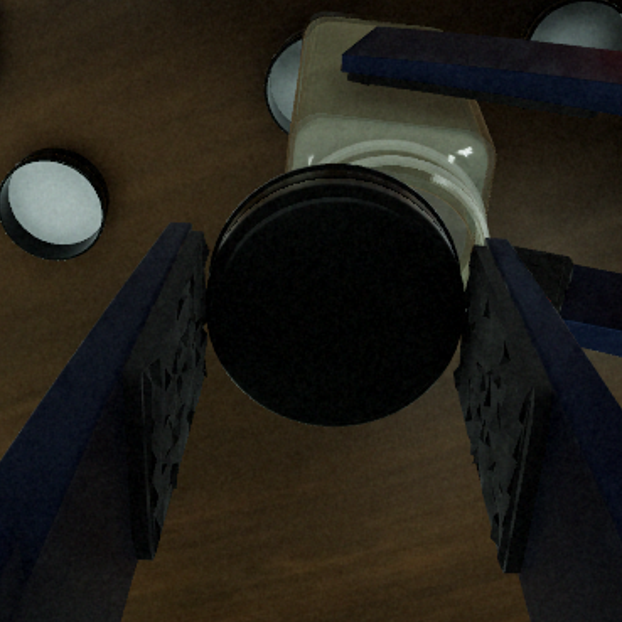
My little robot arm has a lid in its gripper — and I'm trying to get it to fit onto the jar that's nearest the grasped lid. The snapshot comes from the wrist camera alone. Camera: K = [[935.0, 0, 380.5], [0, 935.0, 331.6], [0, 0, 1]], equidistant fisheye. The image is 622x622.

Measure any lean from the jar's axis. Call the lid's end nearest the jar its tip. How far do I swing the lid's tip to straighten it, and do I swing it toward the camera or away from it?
10°, toward the camera
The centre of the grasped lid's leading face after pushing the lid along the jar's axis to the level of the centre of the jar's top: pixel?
[335, 248]
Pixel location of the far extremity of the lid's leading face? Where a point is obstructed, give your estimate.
[342, 398]
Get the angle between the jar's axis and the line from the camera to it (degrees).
30°
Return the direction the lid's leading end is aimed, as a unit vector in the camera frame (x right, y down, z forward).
[-0.05, -0.39, 0.92]
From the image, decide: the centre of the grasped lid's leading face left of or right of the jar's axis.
left
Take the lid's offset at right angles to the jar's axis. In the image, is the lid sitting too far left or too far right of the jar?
Left
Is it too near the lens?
Yes
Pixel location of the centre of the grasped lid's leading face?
[334, 285]
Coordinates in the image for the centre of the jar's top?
[388, 267]
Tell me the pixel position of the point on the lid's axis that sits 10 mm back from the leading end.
[335, 308]
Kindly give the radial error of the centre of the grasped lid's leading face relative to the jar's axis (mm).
10.3 mm
